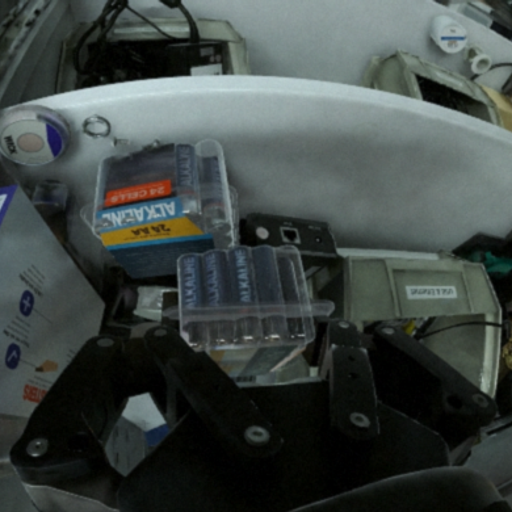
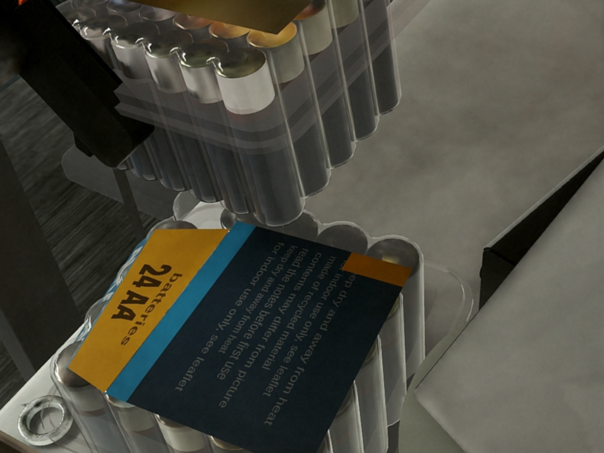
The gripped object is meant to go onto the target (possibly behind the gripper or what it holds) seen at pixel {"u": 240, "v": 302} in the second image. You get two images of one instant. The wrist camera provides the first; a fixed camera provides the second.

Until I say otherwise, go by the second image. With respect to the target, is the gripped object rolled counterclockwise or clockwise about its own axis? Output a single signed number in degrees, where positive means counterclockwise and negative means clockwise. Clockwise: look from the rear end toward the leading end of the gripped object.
-9

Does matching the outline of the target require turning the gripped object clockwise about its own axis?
no

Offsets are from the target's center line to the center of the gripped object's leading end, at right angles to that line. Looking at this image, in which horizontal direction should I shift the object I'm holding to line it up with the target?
To the left.

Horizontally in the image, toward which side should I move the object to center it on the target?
The left.

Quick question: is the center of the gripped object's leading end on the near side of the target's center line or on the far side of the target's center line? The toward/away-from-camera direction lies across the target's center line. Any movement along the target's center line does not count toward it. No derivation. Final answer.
far side

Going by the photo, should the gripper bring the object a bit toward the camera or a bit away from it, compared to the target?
A bit toward the camera, 34 mm.

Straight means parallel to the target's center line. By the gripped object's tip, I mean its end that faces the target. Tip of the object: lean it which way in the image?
Left

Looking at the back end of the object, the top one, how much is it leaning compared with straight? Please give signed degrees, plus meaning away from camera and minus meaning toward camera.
+3°

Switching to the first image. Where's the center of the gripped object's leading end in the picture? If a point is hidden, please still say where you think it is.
[232, 279]

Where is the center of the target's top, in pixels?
[171, 250]

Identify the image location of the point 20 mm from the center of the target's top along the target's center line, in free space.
[172, 282]

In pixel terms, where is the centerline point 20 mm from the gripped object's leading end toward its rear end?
[236, 315]

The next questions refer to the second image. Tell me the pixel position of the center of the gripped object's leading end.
[245, 127]

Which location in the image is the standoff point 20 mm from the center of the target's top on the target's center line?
[227, 248]

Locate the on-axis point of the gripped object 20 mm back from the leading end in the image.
[226, 61]

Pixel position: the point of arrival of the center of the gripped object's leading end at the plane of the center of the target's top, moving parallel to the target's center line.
[259, 202]

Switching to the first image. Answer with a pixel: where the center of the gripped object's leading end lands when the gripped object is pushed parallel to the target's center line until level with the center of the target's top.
[227, 233]
